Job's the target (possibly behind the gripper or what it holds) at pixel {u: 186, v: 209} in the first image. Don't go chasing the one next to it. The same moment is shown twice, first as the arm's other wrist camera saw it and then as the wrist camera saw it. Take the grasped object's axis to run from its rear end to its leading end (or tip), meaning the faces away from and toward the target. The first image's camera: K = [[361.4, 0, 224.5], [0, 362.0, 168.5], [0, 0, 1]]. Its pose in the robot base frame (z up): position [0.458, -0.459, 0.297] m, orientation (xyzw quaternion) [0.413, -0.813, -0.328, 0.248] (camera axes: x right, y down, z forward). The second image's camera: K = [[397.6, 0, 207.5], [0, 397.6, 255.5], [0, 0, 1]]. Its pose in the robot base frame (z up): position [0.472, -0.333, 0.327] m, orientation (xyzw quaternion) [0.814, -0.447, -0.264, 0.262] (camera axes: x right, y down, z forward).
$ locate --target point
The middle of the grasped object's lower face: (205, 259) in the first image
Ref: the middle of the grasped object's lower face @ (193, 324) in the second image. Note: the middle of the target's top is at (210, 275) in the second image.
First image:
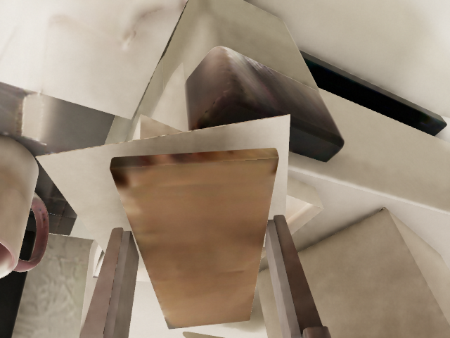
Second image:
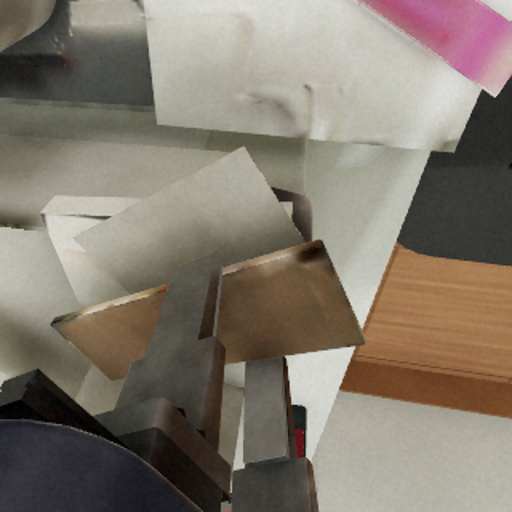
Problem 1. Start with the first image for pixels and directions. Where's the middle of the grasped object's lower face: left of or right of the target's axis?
Right
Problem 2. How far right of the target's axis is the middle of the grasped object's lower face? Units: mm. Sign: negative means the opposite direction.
6.8
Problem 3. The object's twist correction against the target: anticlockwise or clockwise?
The twist correction is anticlockwise.
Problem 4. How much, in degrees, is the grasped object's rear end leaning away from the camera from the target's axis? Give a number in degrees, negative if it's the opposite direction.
-1
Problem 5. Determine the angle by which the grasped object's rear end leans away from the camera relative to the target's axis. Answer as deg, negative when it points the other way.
-1
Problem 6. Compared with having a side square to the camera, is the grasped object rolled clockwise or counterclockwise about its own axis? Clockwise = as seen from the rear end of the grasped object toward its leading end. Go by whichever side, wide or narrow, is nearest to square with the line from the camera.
Counterclockwise
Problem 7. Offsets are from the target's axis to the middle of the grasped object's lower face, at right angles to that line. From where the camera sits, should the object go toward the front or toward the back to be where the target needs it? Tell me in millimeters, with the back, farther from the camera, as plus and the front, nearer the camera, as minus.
-7.3 mm
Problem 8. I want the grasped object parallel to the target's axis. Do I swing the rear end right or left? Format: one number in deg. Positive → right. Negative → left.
3
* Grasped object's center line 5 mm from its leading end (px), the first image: (205, 269)
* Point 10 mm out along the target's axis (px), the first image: (187, 226)
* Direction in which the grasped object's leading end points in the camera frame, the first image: [-0.07, -0.73, 0.68]
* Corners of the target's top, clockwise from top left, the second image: (71, 237), (243, 145), (351, 312), (190, 352)
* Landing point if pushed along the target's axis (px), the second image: (203, 287)
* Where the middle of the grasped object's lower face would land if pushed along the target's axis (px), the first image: (200, 216)
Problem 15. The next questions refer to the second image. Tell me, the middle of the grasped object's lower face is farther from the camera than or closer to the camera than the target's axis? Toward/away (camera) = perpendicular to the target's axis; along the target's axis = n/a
Farther
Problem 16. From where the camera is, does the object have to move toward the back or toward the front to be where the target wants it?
front
